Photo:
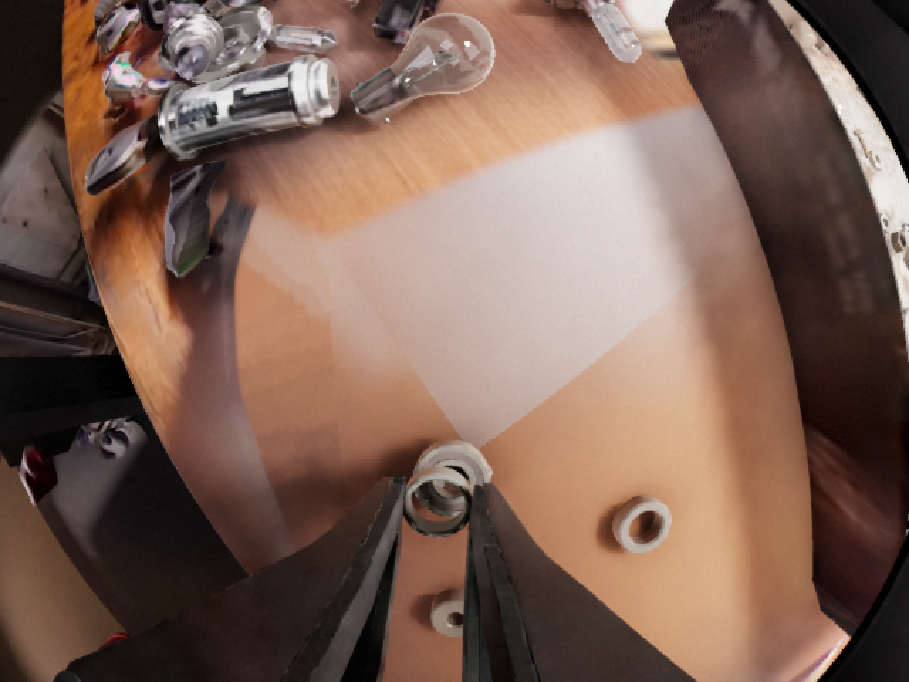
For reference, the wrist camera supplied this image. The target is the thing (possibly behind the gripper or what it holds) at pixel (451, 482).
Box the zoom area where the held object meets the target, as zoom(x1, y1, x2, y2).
zoom(340, 390, 520, 570)
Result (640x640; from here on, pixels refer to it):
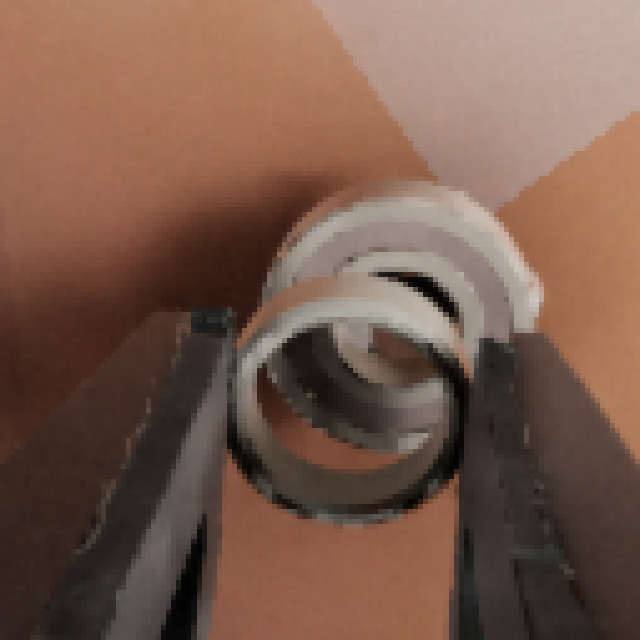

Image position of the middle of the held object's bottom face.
(351, 382)

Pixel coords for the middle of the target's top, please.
(396, 331)

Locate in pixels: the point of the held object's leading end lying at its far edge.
(341, 488)

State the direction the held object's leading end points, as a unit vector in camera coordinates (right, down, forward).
[0.01, 0.01, 1.00]

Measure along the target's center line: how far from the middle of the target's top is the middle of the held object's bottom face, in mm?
7 mm

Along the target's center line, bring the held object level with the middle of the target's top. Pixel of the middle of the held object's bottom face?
(355, 350)

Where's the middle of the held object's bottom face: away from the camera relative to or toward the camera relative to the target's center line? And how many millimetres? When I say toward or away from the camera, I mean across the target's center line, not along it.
Away, 2 mm

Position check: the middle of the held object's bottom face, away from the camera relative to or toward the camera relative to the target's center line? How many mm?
Away, 2 mm

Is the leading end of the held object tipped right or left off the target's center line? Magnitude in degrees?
0°
